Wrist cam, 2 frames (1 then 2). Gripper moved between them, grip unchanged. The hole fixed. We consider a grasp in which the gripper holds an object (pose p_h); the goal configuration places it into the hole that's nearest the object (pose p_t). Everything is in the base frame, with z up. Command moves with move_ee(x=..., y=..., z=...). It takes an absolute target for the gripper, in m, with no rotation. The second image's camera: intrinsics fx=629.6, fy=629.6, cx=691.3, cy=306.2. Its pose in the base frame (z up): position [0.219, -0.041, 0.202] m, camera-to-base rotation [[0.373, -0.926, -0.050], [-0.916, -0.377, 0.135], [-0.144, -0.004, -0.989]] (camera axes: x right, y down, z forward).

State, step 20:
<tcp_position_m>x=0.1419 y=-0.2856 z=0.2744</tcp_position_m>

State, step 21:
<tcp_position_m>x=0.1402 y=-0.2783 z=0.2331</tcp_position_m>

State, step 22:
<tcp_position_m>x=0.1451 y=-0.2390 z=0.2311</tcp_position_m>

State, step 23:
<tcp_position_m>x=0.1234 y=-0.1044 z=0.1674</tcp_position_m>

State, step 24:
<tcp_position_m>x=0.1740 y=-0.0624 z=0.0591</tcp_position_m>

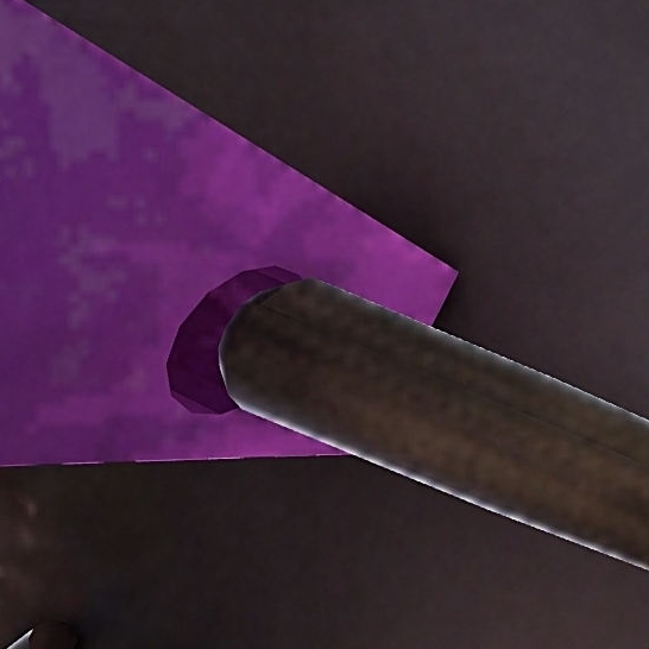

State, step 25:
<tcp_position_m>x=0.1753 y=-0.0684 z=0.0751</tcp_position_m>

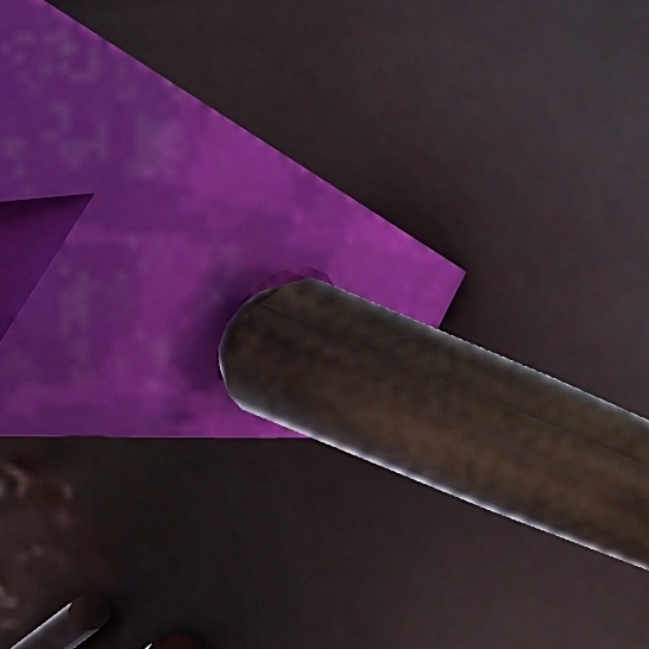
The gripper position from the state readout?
x=0.1753 y=-0.0684 z=0.0751

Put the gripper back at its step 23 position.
move_ee(x=0.1234, y=-0.1044, z=0.1674)
